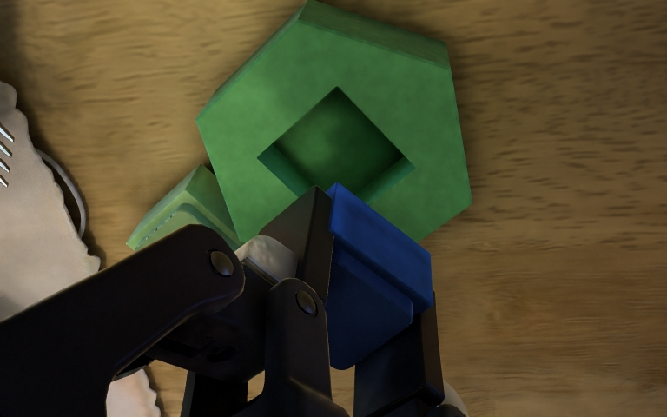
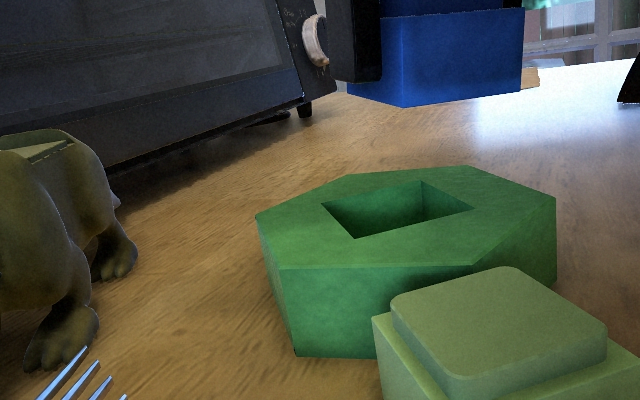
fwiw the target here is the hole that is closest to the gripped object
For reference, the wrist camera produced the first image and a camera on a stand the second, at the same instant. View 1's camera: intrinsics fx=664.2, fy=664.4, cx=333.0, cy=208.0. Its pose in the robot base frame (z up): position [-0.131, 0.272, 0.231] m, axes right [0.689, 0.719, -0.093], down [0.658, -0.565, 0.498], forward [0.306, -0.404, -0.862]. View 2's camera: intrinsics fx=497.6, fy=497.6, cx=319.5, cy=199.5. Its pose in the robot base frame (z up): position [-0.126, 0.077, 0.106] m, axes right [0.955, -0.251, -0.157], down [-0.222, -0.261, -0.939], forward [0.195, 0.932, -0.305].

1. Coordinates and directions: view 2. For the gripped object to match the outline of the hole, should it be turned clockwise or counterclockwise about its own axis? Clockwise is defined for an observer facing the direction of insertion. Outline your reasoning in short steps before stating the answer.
Across its leading end, its midline runs from [371, 100] to [479, 85]
Matched to the hole, that would run from [369, 99] to [482, 86]
So it's rolled about 5° counterclockwise
Answer: Clockwise
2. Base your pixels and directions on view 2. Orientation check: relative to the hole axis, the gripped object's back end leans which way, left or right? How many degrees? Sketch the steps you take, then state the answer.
Leading end at [427, 92]
20 mm back along its center line: [427, 10]
If it were straight, that would be at [420, 11]
The difference has a component of 7.4 px right
At about 4.18 px/mm, that's 7.4 / 4.18 = 1.8 mm
Its back end leans asin(1.8 / 20) = 5° that way, so its leading end points left
Answer: Right, 5°
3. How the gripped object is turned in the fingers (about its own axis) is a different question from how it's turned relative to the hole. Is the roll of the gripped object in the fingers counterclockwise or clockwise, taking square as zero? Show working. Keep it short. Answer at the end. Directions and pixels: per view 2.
Across its leading end, its midline runs from [371, 100] to [479, 85]
Square in the fingers, that would run from [369, 99] to [483, 86]
So it's rolled about 5° counterclockwise
Answer: Counterclockwise
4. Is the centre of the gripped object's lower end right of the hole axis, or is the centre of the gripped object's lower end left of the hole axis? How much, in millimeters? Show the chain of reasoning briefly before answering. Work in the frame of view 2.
Leading end at [427, 92], hole at [391, 205]
Gap along the axis ≈ 29.8 mm
Pushed straight in, it lands at [437, 200]
Its miss has a component of 46.0 px right
Scale that way ≈ 3.64 px/mm
Offset = 46.0 / 3.64 = 12.6 mm
Answer: Right, 12.6 mm
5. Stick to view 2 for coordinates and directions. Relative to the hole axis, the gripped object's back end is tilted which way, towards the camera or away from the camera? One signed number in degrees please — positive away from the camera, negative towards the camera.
-1
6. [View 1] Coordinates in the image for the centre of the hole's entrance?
[335, 162]
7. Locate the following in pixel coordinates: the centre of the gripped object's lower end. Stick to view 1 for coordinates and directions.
[343, 254]
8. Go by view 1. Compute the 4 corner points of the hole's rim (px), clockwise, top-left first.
[256, 157], [337, 85], [416, 168], [334, 231]
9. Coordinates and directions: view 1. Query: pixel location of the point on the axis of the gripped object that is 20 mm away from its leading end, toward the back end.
[337, 307]
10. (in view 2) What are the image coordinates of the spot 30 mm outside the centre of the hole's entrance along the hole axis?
[378, 99]
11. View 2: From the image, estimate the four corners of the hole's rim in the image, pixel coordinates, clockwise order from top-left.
[320, 203], [420, 179], [476, 208], [354, 239]
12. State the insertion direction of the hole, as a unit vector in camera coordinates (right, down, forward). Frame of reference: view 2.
[0.16, 0.94, 0.30]
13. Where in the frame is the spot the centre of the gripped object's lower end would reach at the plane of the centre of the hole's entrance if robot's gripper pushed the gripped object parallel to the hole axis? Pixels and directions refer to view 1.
[351, 198]
